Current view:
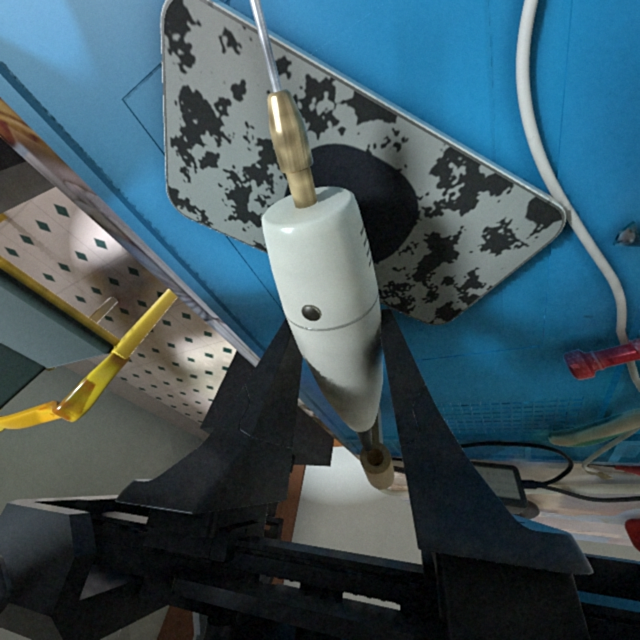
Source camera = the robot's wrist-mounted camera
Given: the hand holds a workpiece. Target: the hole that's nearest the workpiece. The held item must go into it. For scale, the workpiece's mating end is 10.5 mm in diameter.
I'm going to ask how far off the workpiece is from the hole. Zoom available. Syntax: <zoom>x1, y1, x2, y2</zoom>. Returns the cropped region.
<zoom>320, 370, 420, 470</zoom>
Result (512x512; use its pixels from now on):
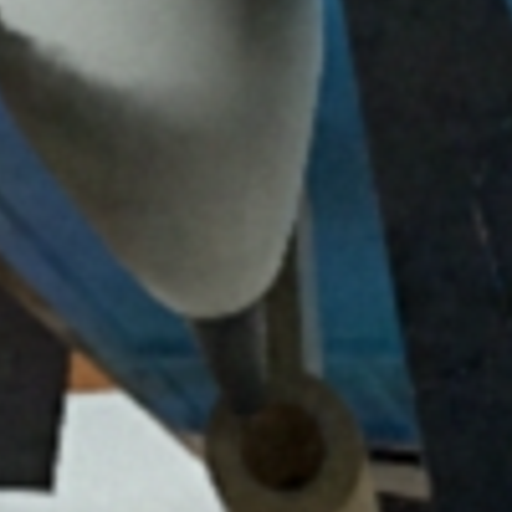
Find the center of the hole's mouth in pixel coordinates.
[281, 446]
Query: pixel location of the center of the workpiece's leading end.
[244, 393]
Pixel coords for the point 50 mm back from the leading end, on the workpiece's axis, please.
[196, 204]
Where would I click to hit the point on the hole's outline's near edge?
[296, 492]
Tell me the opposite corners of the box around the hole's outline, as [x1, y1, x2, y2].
[237, 401, 326, 493]
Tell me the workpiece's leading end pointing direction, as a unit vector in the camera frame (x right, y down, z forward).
[0.22, 0.72, 0.65]
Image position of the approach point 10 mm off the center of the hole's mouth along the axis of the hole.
[272, 419]
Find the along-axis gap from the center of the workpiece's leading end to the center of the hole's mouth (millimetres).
2.1 mm
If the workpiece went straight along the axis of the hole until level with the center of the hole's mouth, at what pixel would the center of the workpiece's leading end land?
[246, 398]
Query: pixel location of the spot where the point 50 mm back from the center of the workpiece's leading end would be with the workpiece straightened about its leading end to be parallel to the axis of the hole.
[186, 224]
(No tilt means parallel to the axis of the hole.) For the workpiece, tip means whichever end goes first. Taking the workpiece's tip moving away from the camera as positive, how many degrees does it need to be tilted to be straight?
2.2°
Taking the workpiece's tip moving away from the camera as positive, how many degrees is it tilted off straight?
-2.2°
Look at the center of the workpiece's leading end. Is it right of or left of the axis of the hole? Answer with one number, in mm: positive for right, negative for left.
-2.5
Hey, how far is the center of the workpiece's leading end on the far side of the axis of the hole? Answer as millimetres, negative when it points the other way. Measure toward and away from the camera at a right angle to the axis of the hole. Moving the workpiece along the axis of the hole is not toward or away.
7.1
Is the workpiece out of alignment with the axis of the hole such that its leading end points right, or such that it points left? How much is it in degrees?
Left, 2.0°
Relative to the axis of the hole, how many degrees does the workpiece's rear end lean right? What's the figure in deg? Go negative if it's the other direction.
2.0
